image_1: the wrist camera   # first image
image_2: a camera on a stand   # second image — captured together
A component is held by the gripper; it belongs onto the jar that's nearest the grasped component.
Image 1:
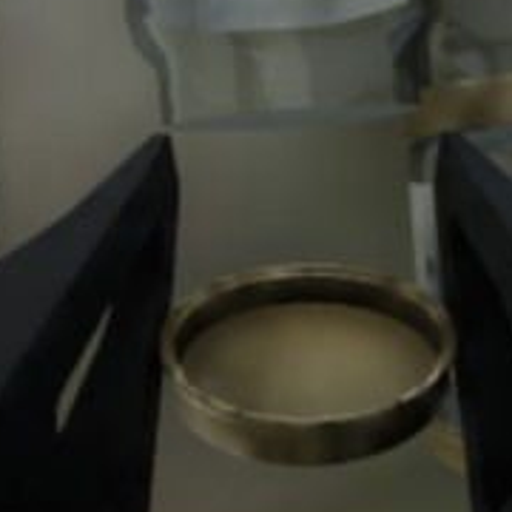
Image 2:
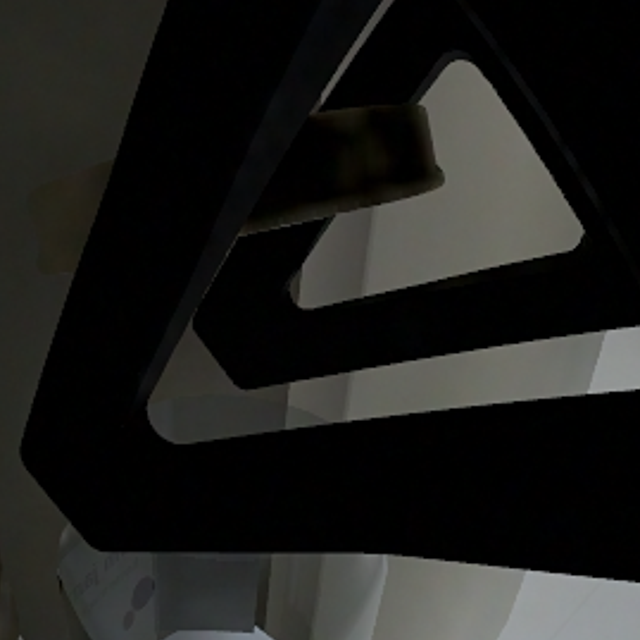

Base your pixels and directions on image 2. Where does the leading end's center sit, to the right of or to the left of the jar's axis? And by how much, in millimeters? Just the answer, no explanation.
Left, 0.4 mm
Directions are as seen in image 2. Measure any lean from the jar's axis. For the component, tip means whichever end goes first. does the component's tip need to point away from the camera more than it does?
yes
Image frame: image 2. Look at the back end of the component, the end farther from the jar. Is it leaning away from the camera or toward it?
Away
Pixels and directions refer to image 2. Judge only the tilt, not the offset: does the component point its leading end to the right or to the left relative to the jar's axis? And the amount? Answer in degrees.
Right, 16°
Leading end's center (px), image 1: (307, 328)
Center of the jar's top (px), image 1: (292, 120)
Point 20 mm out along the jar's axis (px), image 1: (301, 244)
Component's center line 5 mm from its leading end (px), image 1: (308, 353)
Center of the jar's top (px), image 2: (227, 463)
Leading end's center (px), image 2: (239, 218)
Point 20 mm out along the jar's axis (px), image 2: (235, 328)
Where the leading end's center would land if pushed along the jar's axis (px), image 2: (224, 462)
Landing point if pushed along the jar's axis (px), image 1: (291, 120)
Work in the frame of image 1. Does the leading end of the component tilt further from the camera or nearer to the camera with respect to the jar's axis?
Nearer
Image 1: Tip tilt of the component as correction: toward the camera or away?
As correction, the tip should be tilted 19° away from the camera.
